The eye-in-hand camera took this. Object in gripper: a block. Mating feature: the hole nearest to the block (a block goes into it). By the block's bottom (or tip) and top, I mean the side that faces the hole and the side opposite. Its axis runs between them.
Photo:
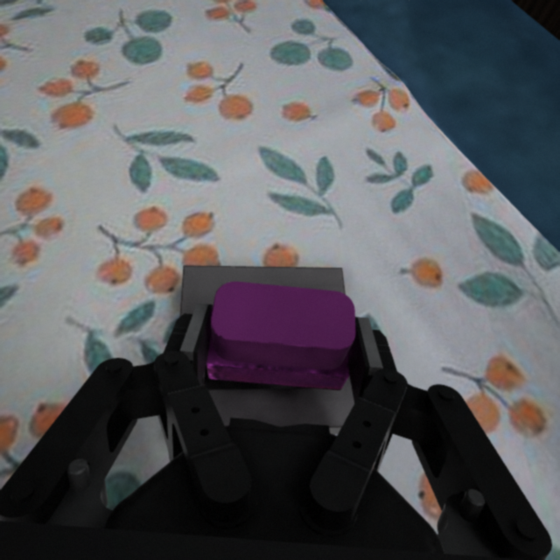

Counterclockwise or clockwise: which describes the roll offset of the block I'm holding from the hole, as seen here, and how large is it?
Clockwise, 7°.
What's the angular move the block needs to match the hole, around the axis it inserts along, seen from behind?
7 degrees counterclockwise
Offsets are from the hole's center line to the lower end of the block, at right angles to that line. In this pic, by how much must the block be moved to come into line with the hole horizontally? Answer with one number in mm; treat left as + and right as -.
+4.3 mm
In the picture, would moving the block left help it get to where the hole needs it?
Yes
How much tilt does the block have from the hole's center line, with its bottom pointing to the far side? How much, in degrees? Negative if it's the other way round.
-5
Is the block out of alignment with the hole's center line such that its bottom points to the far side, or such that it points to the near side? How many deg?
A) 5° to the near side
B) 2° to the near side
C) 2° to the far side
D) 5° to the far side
A
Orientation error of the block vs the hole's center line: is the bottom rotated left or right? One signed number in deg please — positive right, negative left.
+3
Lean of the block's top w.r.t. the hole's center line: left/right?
Left
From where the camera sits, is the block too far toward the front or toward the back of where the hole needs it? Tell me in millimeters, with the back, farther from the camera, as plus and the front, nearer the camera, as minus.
-1.9 mm
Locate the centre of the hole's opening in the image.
(267, 355)
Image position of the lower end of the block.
(277, 353)
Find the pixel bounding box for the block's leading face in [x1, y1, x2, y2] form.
[207, 318, 341, 390]
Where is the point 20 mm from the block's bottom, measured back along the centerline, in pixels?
(280, 336)
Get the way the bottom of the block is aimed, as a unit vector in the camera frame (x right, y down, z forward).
[-0.08, 0.54, 0.84]
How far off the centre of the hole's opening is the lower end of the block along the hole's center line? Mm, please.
13.9 mm
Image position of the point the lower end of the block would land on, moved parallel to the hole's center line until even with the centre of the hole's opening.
(274, 361)
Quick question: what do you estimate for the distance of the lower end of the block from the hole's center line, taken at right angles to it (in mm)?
4.7
